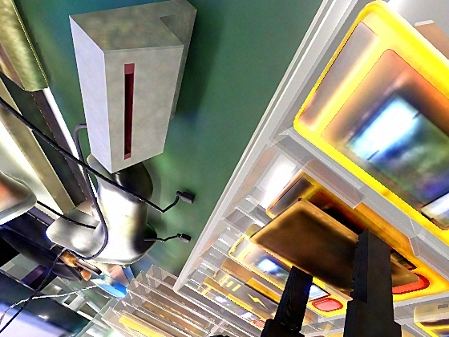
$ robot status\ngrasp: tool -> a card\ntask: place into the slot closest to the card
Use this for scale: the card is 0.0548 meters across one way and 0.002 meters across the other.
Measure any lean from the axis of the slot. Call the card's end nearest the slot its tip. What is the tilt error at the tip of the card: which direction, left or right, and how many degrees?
Left, 16°
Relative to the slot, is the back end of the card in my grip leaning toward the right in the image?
Yes
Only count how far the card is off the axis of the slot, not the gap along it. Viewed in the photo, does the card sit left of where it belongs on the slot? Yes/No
No
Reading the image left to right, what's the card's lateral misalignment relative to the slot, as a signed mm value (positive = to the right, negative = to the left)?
+17.1 mm
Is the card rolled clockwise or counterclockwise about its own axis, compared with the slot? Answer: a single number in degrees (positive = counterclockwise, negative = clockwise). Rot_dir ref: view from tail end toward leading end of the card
-2
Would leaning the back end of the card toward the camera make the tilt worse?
No
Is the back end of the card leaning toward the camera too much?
No
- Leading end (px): (270, 221)
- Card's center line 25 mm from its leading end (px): (307, 243)
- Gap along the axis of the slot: 86.2 mm
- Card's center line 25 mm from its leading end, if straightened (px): (302, 255)
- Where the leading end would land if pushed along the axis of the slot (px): (155, 98)
